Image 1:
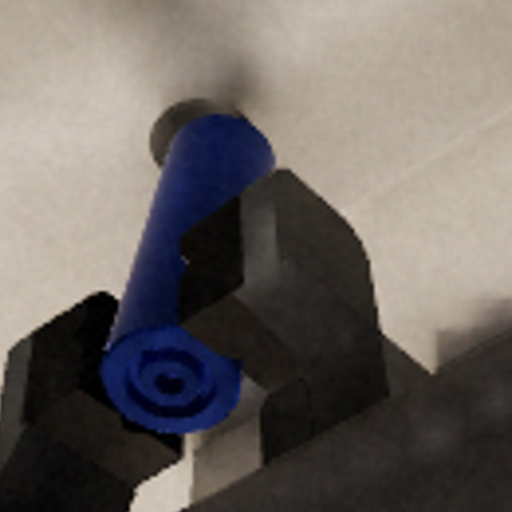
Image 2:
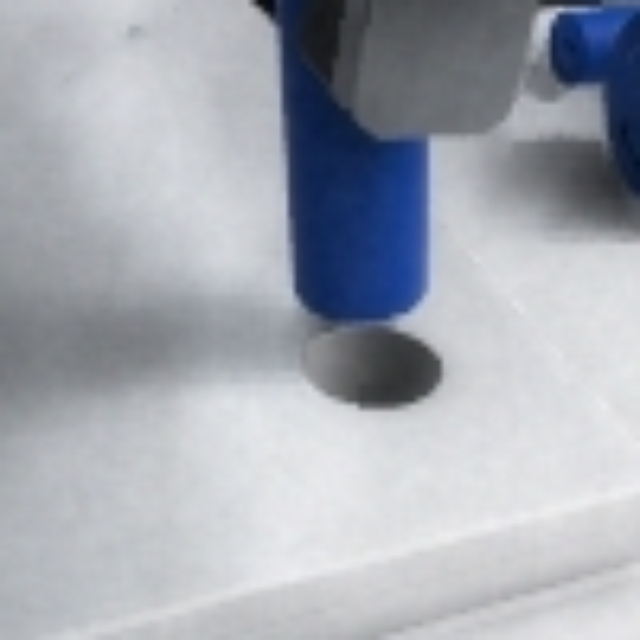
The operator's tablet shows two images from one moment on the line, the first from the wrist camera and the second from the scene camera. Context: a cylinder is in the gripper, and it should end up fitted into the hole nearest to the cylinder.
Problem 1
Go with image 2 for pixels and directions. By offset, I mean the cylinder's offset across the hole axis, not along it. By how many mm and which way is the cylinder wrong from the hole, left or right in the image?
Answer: 2.3 mm left
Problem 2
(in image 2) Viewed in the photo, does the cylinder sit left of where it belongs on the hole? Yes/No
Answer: Yes
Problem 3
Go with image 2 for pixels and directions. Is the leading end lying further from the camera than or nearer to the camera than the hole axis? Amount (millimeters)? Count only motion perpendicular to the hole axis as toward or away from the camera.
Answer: further, 4.0 mm
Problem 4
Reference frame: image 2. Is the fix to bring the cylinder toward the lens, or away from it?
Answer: Toward the lens, 4.0 mm.
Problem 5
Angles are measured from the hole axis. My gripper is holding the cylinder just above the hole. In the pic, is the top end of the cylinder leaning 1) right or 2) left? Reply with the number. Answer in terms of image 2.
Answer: 2
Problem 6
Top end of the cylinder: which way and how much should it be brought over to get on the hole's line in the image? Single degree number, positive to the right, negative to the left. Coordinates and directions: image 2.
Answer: 5°
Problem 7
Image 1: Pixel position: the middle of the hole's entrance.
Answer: (203, 145)
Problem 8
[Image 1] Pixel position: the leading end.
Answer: (221, 160)
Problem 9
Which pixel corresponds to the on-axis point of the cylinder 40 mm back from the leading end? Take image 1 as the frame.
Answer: (181, 332)
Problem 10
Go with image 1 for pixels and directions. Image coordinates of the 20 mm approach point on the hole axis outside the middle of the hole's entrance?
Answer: (193, 225)
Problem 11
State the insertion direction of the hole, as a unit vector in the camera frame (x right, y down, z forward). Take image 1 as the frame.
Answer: [0.07, -0.58, 0.81]
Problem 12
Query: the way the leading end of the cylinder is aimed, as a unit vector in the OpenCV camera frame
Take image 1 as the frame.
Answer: [0.14, -0.51, 0.85]
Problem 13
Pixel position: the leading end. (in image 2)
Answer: (361, 287)
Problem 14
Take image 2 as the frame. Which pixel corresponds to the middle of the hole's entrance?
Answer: (373, 365)
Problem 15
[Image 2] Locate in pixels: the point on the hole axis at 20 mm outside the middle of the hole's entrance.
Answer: (386, 224)
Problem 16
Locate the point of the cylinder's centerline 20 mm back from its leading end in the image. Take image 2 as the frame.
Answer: (357, 141)
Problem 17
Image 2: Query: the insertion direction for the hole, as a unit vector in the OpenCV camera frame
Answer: [-0.17, 0.80, 0.58]
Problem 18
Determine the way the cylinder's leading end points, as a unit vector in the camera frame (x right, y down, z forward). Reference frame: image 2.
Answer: [-0.08, 0.78, 0.62]
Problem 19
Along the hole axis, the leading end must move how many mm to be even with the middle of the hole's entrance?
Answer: 8.5 mm
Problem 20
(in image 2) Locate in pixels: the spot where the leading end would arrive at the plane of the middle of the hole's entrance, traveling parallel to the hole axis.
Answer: (356, 344)
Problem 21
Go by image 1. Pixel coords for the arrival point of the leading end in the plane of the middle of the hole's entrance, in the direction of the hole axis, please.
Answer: (224, 128)
